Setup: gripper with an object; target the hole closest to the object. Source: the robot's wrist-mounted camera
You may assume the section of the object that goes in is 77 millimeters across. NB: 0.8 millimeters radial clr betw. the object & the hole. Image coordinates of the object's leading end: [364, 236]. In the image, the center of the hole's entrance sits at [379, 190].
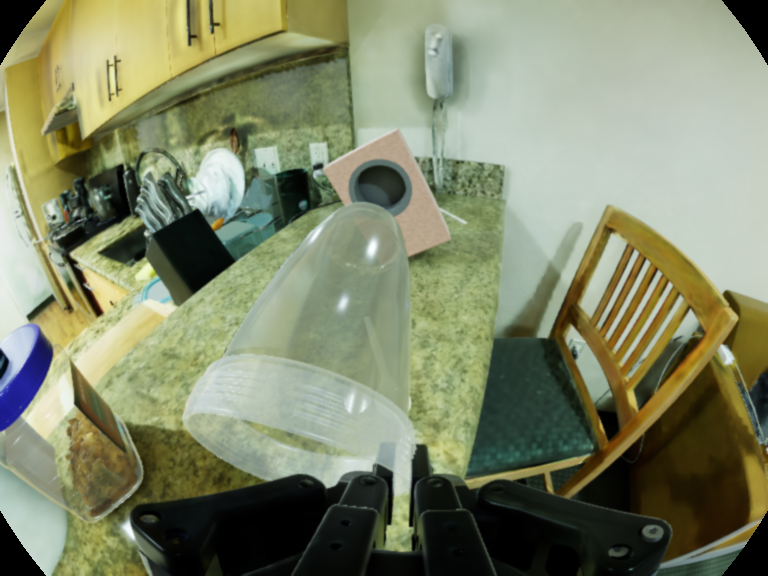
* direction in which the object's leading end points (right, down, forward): [0.12, -0.63, 0.77]
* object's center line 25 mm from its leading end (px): [358, 252]
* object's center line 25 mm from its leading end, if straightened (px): [359, 250]
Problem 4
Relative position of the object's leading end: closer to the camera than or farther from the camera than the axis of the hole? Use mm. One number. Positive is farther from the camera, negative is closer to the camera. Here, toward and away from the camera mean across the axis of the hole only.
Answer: -25.4
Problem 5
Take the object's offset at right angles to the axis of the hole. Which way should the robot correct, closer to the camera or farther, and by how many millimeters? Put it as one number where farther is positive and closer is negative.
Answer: +25.4 mm
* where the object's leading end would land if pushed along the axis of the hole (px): [386, 175]
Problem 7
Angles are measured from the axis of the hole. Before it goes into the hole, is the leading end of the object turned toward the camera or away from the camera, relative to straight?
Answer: toward
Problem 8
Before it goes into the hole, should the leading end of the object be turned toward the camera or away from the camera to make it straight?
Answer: away
